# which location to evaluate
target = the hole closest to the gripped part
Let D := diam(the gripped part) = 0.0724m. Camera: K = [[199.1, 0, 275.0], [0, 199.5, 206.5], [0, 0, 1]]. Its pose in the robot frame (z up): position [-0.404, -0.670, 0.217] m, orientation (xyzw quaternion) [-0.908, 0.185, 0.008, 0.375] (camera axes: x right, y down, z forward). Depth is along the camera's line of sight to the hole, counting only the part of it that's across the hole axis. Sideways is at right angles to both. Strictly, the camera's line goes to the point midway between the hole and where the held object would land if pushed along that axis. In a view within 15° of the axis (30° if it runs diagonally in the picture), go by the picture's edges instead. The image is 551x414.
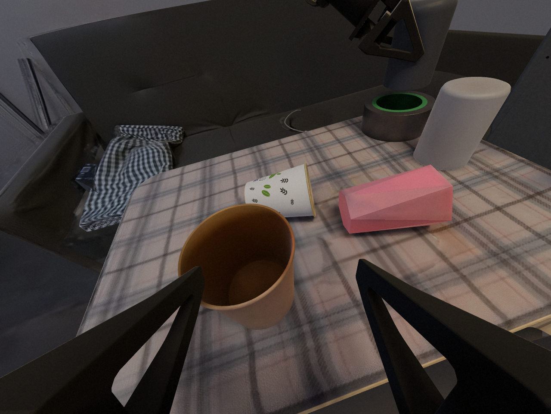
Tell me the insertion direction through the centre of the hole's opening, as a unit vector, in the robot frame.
[0.00, 0.00, -1.00]
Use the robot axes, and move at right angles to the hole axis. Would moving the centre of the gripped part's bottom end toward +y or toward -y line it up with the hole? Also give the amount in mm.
Can't tell exactly from this view: probably between 3.0 mm -y and 7.0 mm +y. A closer look or another angle would help.
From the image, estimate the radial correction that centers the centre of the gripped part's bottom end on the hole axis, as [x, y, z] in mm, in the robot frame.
[-3.2, 1.2, 0.0]
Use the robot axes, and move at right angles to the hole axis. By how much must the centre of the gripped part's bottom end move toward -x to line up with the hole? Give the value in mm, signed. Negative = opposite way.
3.2
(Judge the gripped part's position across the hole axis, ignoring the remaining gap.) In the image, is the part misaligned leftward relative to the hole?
No
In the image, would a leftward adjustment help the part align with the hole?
Yes
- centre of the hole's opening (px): (398, 101)
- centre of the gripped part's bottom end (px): (405, 82)
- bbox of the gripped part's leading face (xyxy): [382, 75, 430, 90]
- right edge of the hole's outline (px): (422, 102)
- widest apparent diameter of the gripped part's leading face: 48 px
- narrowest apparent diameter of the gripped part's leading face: 15 px
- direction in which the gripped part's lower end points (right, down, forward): [0.16, 0.67, 0.73]
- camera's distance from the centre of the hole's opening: 47.7 cm
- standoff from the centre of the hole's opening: 30.8 mm
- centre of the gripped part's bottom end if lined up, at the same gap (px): (403, 82)
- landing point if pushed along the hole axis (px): (400, 101)
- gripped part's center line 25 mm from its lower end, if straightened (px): (410, 65)
